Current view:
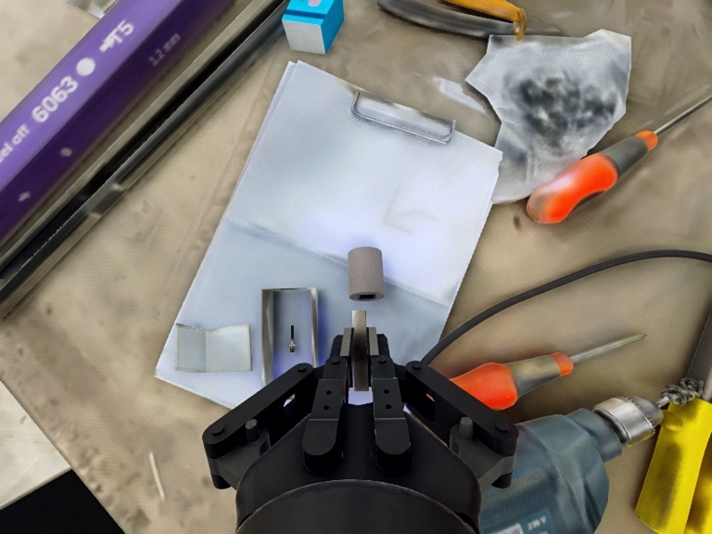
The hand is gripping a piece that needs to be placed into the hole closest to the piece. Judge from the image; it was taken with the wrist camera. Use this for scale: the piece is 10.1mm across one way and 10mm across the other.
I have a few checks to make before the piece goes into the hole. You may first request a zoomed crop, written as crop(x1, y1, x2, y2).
crop(300, 280, 400, 380)
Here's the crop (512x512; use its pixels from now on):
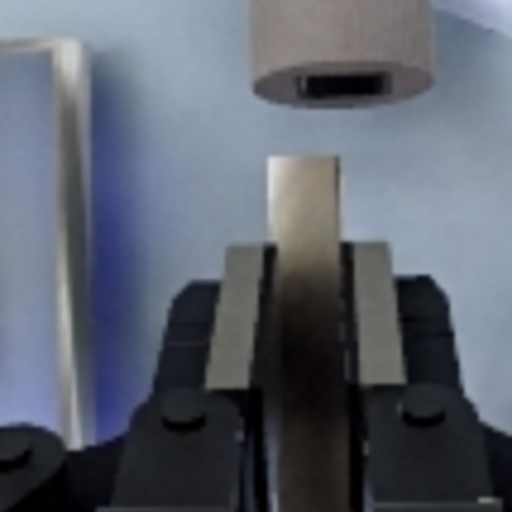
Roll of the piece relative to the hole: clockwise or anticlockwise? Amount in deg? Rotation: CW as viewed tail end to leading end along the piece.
Unclear from this view: probably between 8° clockwise and 25° anticlockwise. I'd look again from closer, or from another side.
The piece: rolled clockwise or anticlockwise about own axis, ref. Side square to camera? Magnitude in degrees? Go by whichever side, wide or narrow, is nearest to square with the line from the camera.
Unclear from this view: somewhere between 18° clockwise and 15° anticlockwise. A closer look or another angle would help.
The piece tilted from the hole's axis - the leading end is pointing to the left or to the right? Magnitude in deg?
0°
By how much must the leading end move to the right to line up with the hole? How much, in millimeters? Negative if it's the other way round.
+6
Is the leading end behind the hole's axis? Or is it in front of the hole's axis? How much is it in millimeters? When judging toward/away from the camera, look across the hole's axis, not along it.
Can't tell exactly from this view: probably between 8 mm in front and 3 mm behind. A closer look or another angle would help.
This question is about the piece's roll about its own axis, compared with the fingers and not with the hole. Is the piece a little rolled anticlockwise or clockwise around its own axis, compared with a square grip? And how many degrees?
Hard to tell from this view: somewhere between 20° clockwise and 12° anticlockwise. I'd look again from closer, or from another side.
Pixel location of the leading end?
(305, 163)
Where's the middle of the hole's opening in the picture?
(343, 86)
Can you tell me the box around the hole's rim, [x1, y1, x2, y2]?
[302, 73, 382, 98]
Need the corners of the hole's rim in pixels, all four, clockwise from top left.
(302, 77), (381, 73), (382, 94), (307, 98)
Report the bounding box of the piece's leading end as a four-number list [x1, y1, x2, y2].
[268, 154, 341, 171]
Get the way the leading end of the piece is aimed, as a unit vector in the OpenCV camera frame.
[-0.03, -0.93, 0.36]
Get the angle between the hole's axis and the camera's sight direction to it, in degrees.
75
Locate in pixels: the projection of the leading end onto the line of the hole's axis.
(346, 159)
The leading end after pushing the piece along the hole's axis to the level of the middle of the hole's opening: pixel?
(303, 90)
